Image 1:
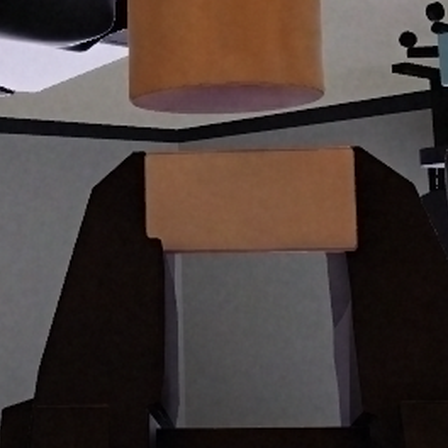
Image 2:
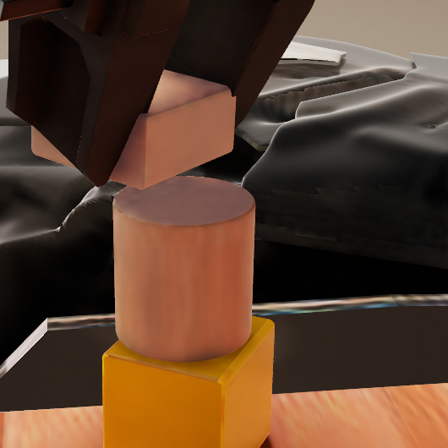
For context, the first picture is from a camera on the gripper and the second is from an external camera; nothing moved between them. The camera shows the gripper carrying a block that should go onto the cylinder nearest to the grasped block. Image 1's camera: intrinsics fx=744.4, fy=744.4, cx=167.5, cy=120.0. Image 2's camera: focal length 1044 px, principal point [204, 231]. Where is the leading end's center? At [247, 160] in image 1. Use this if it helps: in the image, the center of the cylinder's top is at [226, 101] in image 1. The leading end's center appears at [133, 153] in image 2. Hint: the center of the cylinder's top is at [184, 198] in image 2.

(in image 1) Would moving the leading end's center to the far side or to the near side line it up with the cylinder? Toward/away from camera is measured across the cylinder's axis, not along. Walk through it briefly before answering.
Image 1: leading end at [247, 160], cylinder at [226, 101]
Image 2: leading end at [133, 153], cylinder at [184, 198]
Let g be the gap along the axis, d the offset away from image 1's camera, and s the offset to the right in image 1
s ≈ 3.0 mm
In image 1 it looks 9.6 mm out along the axis: 0.99 g + 0.15 d = 9.6
In image 2 it looks -10.4 mm across the axis (right is positive): -0.79 d - 0.61 s = -10.4
Solving: g = 8.1 mm, d = 10.8 mm
Final answer: Near side
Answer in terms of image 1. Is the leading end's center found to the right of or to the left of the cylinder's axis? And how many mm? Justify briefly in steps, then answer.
Leading end at [247, 160], cylinder at [226, 101]
Gap along the axis ≈ 8.1 mm
Pushed straight on, it lands at [245, 110]
Its miss has a component of 19.1 px right
Scale that way ≈ 6.42 px/mm
Offset = 19.1 / 6.42 = 3.0 mm
Final answer: 3.0 mm right
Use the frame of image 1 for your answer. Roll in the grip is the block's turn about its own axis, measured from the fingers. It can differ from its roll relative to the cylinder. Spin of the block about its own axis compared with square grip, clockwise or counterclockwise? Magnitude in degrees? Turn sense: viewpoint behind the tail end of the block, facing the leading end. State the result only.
2° counterclockwise
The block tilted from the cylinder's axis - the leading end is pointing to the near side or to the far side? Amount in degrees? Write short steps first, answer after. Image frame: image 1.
If it were straight, the block would be seen about 86° from end-on
It's seen about 83° from end-on
Its tail end leans 86 - 83 = 3° to the near side, so its leading end points to the far side
Final answer: 3° to the far side
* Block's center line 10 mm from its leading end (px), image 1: [249, 222]
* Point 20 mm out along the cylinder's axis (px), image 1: [231, 237]
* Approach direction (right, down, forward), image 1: [-0.02, -0.99, 0.13]
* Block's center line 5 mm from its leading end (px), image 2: [134, 130]
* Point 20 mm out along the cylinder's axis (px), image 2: [184, 103]
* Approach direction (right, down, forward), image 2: [-0.01, 0.92, 0.38]
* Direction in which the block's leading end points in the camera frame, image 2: [-0.05, 0.91, 0.40]
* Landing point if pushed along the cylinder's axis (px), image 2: [134, 191]
